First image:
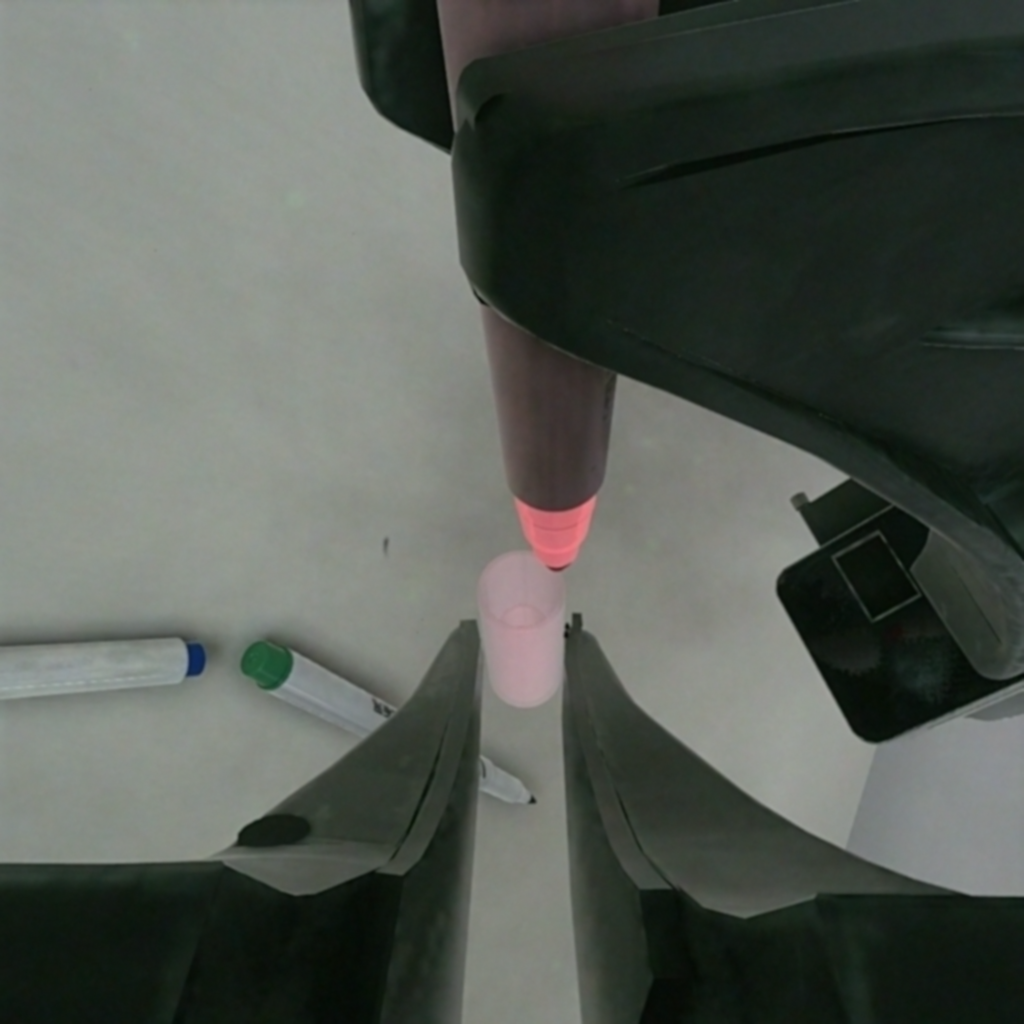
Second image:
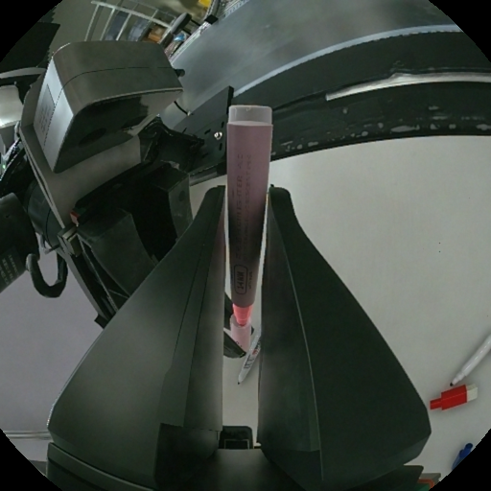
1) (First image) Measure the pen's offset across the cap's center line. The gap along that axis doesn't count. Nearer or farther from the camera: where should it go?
nearer
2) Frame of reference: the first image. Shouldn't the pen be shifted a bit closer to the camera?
Yes
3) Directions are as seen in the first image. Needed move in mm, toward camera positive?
2.3 mm
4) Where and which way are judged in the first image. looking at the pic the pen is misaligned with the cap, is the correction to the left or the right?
to the left
